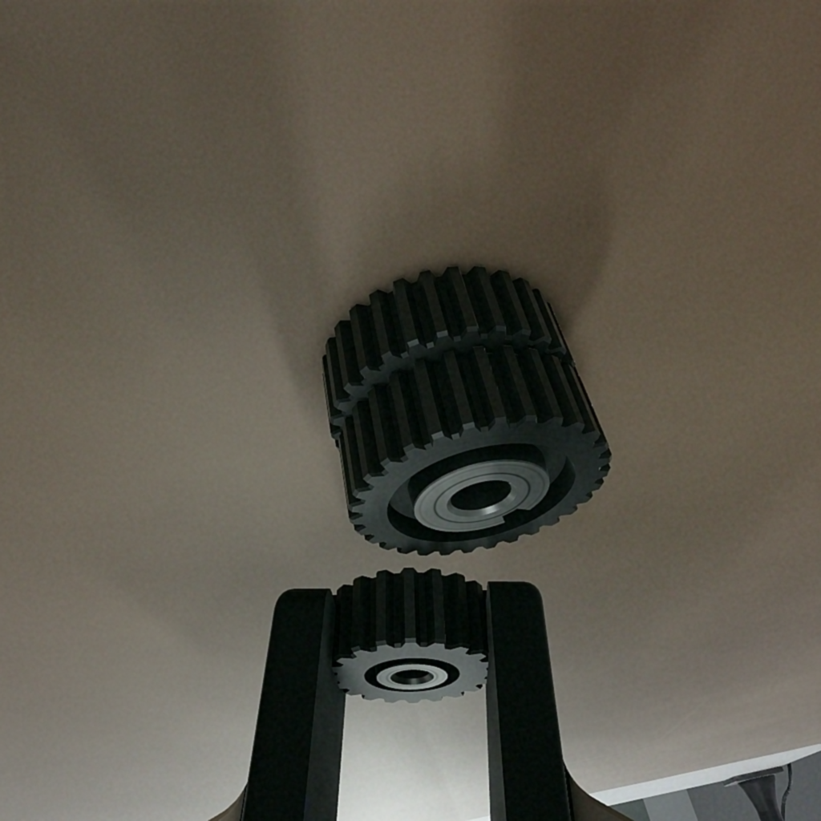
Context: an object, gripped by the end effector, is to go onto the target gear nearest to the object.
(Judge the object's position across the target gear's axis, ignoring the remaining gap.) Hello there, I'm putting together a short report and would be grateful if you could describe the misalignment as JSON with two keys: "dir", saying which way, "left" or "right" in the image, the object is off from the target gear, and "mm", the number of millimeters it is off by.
{"dir": "left", "mm": 12.0}

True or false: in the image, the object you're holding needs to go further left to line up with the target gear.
False

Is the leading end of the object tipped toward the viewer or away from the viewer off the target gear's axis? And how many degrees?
Away, 6 degrees

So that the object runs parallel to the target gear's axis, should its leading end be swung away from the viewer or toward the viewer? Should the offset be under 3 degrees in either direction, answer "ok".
Toward

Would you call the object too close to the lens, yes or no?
No
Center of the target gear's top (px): [481, 498]
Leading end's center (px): [410, 605]
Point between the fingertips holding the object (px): [412, 620]
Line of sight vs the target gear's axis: 63 degrees
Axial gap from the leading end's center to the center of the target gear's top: 5.3 mm
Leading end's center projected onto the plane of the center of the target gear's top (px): [403, 569]
